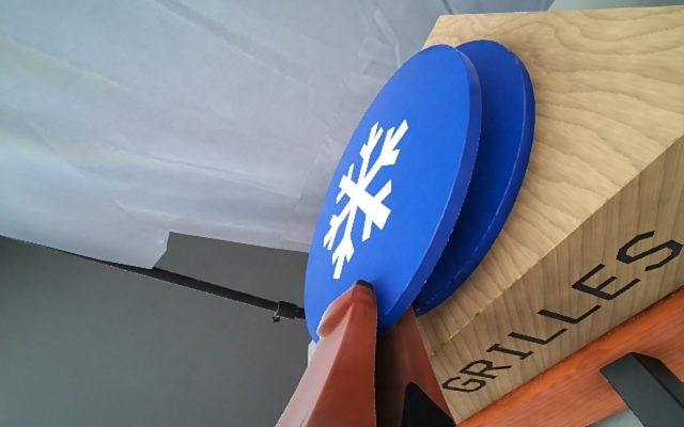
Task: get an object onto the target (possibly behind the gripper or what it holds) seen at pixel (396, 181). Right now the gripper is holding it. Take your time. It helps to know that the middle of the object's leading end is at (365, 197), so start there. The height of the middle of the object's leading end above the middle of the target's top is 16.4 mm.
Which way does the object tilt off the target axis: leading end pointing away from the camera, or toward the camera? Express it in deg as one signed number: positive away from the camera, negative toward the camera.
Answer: -1.1

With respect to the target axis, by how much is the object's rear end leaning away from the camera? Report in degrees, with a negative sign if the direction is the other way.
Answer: 1.1

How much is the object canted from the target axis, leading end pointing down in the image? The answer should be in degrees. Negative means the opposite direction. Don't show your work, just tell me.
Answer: 1.2

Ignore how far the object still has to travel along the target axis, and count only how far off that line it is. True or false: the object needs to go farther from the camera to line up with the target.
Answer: True

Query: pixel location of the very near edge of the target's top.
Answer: (499, 209)

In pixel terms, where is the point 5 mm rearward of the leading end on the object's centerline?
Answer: (357, 194)

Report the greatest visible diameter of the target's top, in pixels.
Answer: 304 px

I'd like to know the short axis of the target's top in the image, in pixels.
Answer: 143 px

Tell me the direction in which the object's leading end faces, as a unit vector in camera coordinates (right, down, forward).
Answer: [0.90, 0.33, 0.28]

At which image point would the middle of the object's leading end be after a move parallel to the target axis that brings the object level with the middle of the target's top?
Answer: (392, 207)
